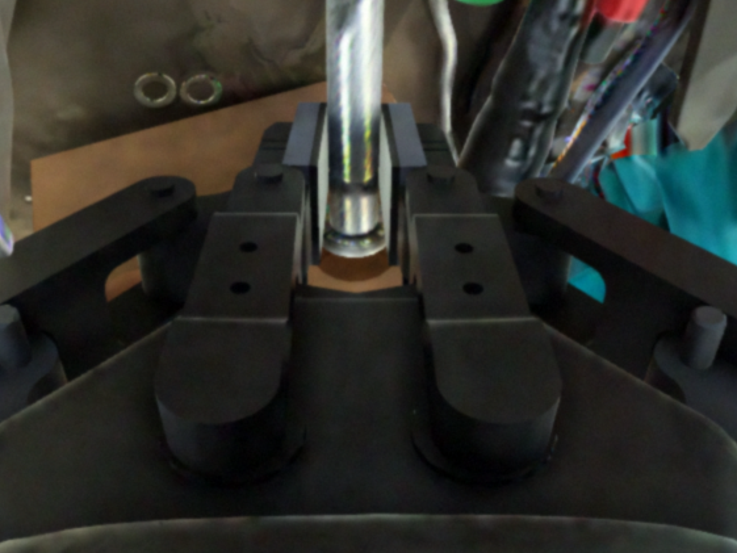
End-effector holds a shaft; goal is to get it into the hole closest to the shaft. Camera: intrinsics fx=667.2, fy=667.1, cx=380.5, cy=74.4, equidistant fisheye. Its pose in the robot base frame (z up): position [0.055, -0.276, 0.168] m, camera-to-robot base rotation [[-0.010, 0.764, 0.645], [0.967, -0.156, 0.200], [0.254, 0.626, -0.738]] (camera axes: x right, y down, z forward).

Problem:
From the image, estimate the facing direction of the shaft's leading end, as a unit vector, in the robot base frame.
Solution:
[0.98, -0.07, 0.21]
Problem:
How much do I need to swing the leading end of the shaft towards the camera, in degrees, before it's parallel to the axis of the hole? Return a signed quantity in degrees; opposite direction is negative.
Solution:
-13
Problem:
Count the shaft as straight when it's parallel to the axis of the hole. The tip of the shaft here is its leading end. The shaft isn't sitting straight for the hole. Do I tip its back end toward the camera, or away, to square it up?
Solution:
Toward
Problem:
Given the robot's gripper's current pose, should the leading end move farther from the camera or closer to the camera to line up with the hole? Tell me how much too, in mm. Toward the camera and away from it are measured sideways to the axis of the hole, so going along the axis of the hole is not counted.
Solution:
closer, 0.3 mm
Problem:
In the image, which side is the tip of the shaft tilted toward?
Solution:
Left
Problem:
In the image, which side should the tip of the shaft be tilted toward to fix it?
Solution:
Right
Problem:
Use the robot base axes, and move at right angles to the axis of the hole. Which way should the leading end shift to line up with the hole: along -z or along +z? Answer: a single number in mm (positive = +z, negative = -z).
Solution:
0.3
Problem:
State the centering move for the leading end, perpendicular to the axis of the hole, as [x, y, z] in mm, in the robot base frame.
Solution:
[0.0, 0.1, 0.3]
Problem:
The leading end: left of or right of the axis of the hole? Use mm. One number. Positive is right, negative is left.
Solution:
-0.1
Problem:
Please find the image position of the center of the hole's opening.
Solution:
(354, 243)
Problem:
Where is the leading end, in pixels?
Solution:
(353, 233)
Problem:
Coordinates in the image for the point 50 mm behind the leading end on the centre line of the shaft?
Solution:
(354, 57)
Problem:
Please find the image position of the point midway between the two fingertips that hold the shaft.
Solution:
(354, 153)
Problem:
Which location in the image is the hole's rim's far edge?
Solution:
(352, 207)
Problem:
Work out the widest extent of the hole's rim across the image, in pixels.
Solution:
91 px
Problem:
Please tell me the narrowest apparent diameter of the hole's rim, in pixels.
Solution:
74 px
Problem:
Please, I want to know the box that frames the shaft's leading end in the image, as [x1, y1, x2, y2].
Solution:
[315, 209, 391, 260]
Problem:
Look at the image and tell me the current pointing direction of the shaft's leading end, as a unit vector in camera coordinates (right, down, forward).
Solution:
[-0.03, 0.89, 0.46]
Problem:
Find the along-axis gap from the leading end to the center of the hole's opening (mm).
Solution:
3.7 mm
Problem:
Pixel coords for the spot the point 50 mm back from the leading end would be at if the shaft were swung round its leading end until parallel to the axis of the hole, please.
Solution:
(348, 86)
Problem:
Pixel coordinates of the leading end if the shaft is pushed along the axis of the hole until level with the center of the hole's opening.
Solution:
(353, 242)
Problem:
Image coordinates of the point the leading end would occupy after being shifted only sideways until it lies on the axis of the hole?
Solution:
(353, 234)
